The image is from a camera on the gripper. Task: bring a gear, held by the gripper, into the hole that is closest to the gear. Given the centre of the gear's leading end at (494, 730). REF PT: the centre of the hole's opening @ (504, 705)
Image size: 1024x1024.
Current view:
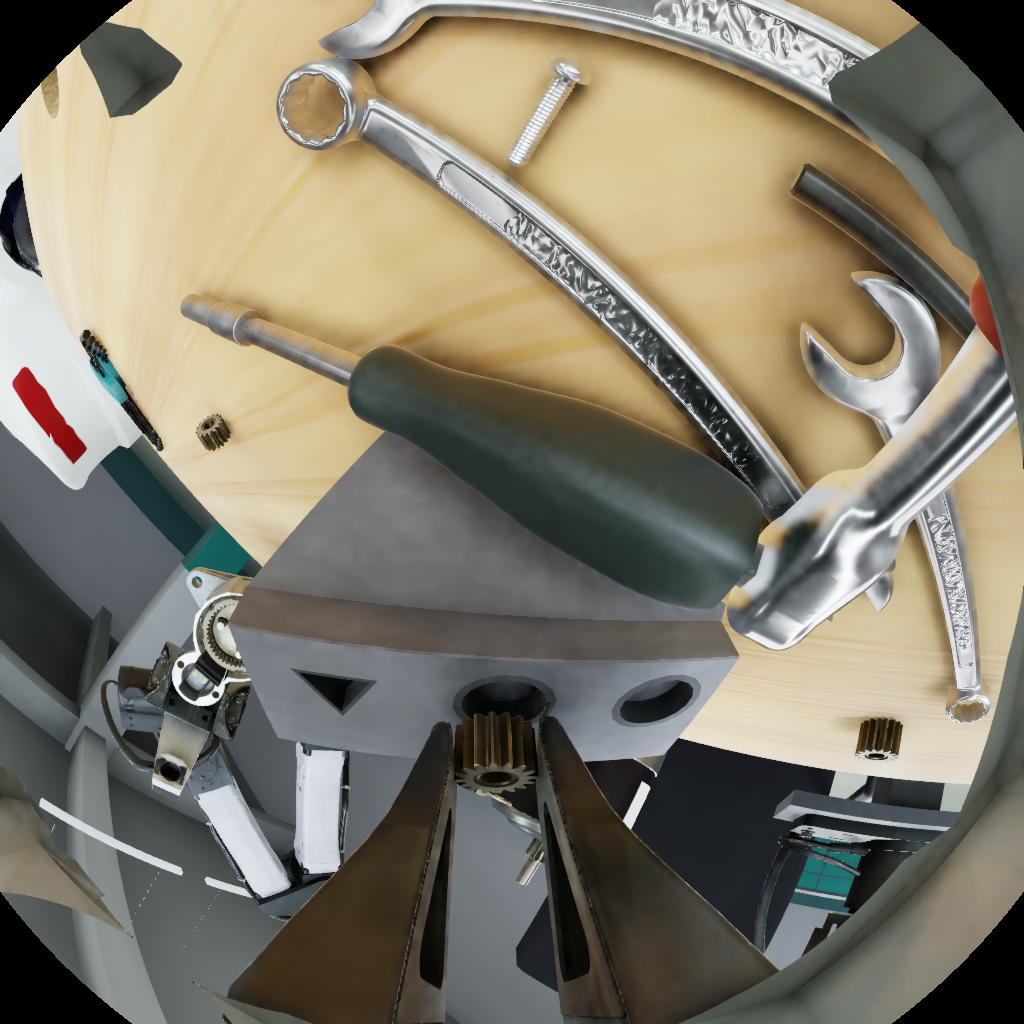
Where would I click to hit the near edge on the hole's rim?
(503, 681)
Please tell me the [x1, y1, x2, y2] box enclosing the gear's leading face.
[455, 710, 533, 747]
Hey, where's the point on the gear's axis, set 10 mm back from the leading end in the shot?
(495, 768)
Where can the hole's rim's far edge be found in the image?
(505, 725)
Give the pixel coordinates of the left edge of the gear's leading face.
(454, 731)
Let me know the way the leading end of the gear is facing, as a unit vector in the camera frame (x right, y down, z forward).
[-0.05, -0.54, 0.84]
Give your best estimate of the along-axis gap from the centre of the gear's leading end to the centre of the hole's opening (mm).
5.9 mm
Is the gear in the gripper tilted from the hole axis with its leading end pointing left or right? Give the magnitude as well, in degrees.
right, 1°
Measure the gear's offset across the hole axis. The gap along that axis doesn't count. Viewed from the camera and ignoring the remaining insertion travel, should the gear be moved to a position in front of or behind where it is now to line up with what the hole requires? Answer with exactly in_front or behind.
in_front
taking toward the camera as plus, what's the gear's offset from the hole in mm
-1.9 mm
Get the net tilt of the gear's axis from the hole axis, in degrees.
1°
